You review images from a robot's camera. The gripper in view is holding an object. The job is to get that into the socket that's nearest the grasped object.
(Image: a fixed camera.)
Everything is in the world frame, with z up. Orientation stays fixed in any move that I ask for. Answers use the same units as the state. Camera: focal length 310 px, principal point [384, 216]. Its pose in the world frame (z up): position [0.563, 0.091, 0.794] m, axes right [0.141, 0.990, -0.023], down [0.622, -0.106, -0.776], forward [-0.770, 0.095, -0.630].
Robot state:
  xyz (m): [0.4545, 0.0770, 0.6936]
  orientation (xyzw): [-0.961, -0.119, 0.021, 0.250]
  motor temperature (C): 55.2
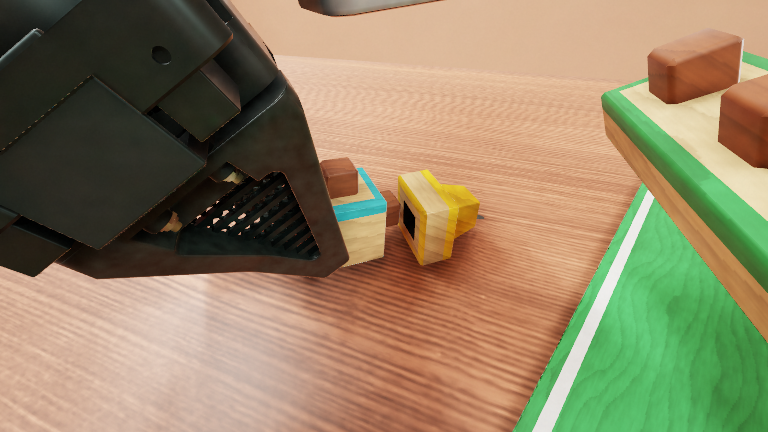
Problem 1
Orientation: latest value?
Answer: [-0.961, -0.119, 0.021, 0.250]
